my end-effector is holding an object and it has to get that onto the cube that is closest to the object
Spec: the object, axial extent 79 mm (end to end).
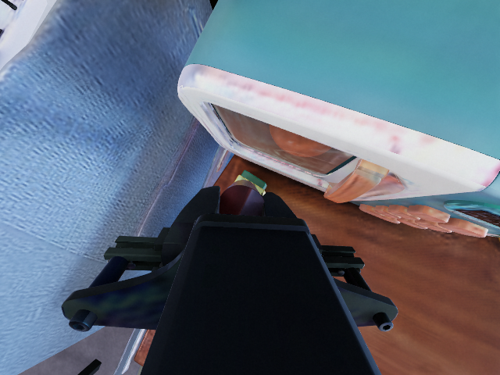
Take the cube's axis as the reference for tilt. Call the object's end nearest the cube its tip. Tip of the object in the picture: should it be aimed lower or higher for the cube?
lower

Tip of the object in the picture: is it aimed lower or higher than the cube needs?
higher

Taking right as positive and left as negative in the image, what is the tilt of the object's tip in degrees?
-8°

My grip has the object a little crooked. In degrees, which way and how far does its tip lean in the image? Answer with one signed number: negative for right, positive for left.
8°

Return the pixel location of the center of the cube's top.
[243, 195]

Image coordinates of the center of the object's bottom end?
[242, 194]

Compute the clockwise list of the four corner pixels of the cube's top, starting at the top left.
[238, 173], [265, 190], [248, 216], [222, 199]

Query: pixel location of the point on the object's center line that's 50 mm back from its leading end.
[241, 203]

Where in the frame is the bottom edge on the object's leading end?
[242, 208]

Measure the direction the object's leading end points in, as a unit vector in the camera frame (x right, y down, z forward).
[-0.02, -0.08, 1.00]

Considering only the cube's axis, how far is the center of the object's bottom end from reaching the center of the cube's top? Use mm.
Unclear from nearly end-on: about 0 to 11 mm. A side view would settle it.

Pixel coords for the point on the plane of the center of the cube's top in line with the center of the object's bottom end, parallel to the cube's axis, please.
[243, 194]
